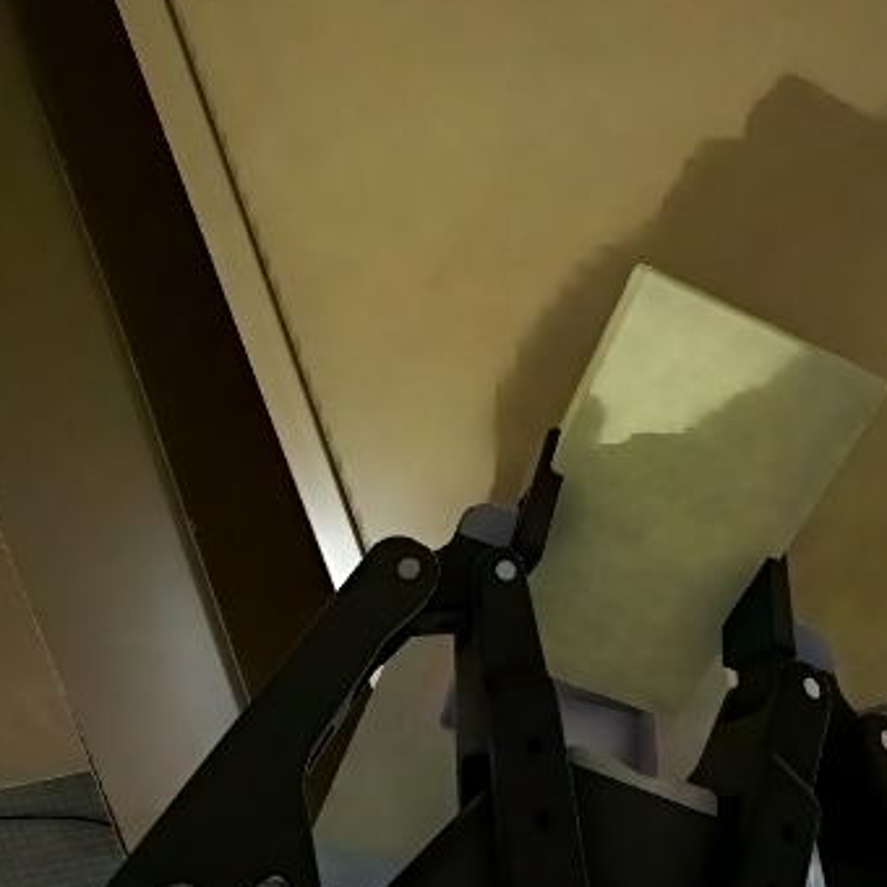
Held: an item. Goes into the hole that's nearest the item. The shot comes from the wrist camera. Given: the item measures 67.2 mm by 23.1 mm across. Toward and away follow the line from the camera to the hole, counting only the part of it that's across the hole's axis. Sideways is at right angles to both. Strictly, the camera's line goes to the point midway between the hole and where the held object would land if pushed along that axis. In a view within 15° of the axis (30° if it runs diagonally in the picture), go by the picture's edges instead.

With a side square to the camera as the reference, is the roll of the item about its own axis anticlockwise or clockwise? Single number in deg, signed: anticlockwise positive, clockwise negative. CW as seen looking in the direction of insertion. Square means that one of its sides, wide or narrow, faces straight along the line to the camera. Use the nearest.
22
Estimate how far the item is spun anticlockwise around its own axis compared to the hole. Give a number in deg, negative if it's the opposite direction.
0
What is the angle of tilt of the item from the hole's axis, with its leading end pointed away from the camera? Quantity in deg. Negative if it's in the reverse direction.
-13
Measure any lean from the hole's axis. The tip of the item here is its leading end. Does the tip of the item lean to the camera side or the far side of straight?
It leans to the camera side, by 13°.
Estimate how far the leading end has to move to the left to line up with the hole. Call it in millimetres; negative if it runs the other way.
-2.2
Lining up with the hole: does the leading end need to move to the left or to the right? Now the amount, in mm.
Right, 2.2 mm
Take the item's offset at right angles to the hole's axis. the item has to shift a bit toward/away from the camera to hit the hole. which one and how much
away, 3.4 mm
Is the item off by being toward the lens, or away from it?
Toward the lens, 3.4 mm.
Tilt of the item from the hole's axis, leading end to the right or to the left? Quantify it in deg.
Left, 2°
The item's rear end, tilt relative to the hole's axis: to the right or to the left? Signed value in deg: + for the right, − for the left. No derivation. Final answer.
2
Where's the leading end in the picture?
(573, 656)
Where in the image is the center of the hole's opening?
(555, 707)
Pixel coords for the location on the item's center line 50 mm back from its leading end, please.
(646, 525)
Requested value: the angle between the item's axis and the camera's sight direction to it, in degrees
50°
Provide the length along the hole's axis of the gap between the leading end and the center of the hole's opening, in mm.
30.9 mm
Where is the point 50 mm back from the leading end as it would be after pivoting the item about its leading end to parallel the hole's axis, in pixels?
(630, 541)
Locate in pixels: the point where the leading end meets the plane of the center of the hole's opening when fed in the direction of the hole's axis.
(545, 712)
